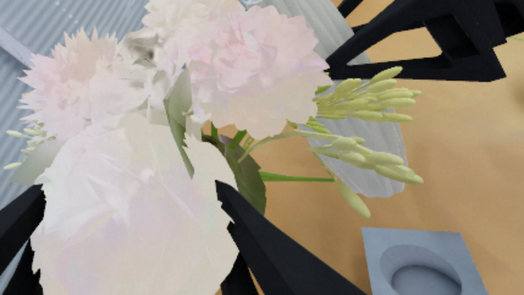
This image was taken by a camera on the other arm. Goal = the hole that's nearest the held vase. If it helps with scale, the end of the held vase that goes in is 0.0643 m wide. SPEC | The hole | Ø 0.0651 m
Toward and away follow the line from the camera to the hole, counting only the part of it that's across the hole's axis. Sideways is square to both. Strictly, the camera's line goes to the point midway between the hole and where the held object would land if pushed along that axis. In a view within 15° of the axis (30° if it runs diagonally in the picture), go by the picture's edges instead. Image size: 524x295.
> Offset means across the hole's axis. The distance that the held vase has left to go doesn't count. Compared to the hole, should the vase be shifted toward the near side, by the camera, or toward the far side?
Toward the far side, 3.1 mm.
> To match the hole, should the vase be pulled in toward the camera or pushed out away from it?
Pushed out
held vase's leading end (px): (373, 176)
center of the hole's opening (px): (417, 272)
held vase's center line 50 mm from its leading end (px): (353, 139)
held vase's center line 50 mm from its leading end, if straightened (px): (353, 139)
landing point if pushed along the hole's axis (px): (426, 275)
